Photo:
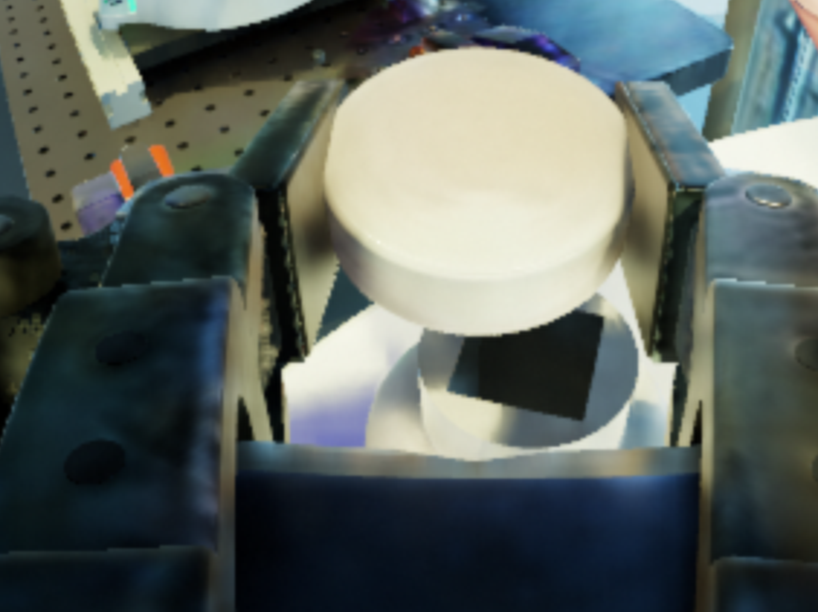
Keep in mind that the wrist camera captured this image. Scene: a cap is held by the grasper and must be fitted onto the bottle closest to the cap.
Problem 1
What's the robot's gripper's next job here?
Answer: Swing the cap's rear end 6.7 degrees away from the camera, pivoting on its leading end. Move the cap 8.4 mm right and 2.6 mm toward the camera. Then push it straight on.
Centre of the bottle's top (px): (529, 352)
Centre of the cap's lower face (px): (478, 209)
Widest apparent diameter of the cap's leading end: 298 px
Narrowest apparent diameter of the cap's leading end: 228 px
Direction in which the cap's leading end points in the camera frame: [-0.03, 0.64, 0.76]
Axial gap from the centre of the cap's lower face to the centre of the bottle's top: 27.5 mm
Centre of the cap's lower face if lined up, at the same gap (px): (540, 226)
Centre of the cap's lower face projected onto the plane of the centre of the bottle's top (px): (476, 336)
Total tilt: 6.7 degrees
